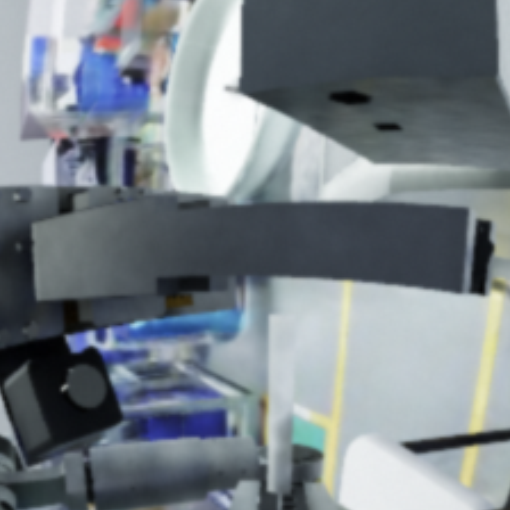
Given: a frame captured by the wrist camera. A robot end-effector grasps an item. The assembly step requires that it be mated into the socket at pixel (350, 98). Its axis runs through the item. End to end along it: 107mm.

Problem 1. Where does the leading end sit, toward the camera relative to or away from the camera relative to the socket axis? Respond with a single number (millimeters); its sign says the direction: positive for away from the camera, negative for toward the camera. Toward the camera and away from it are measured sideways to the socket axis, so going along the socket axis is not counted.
-0.8
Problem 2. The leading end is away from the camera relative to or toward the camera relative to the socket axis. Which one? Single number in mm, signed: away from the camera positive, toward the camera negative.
-0.8
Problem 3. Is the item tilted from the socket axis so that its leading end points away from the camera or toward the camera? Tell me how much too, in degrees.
toward, 2°
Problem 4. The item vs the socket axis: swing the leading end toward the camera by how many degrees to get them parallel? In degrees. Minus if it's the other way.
-2
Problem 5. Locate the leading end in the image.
[282, 315]
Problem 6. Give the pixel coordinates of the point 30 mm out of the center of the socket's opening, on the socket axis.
[344, 286]
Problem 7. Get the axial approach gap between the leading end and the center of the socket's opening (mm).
34.8 mm
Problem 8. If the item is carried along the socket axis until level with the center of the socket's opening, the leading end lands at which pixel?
[287, 94]
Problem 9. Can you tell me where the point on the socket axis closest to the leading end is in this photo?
[342, 317]
